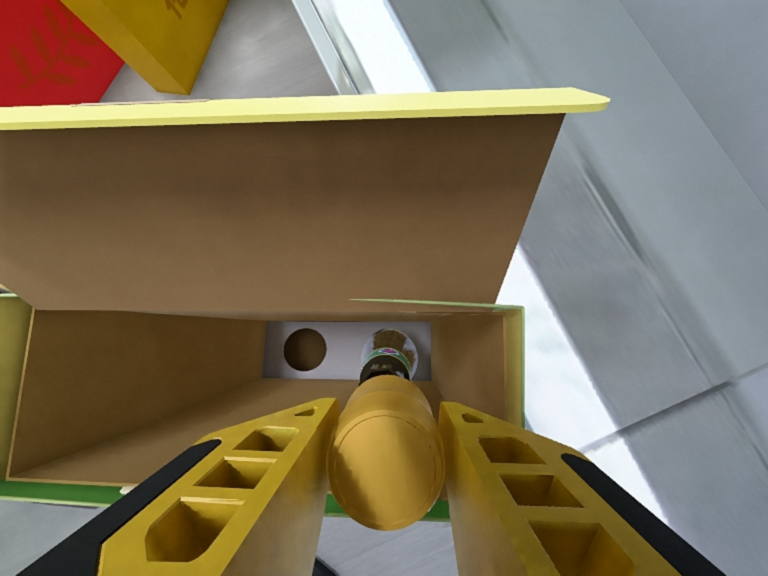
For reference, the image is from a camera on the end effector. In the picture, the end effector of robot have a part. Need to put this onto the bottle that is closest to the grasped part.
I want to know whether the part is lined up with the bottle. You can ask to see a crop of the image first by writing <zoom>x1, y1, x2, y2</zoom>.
<zoom>300, 320, 470, 490</zoom>
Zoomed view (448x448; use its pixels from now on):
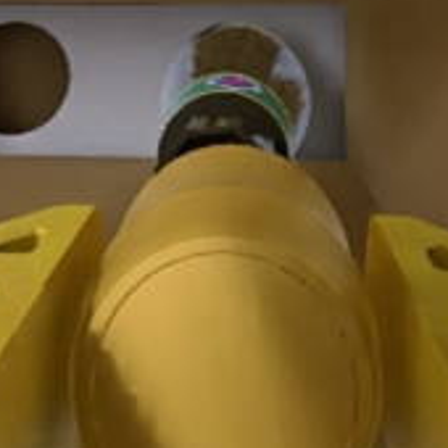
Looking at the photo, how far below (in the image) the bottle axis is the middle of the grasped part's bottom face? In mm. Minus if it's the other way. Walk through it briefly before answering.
Leading end at [232, 262], bottle at [216, 189]
Gap along the axis ≈ 48.0 mm
Pushed straight on, it lands at [239, 181]
Its miss has a component of 8.3 px toward the top of the picture
Scale that way ≈ 4.85 px/mm
Offset = 8.3 / 4.85 = 1.7 mm
So: -1.7
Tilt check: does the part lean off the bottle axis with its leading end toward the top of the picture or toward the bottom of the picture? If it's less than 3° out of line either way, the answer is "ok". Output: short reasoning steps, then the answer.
Leading end at [232, 262]
30 mm back along its center line: [224, 371]
If it were straight, that would be at [222, 364]
The difference has a component of 6.9 px toward the bottom of the picture
At about 10.29 px/mm, that's 6.9 / 10.29 = 0.7 mm
Its rear end leans asin(0.7 / 30) = 1° that way, so its leading end points toward the top of the picture
So: ok
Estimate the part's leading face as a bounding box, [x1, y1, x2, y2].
[118, 144, 347, 384]
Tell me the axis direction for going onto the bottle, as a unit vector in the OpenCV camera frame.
[0.05, 0.13, 0.99]
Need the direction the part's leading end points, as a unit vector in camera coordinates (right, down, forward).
[0.04, 0.11, 0.99]
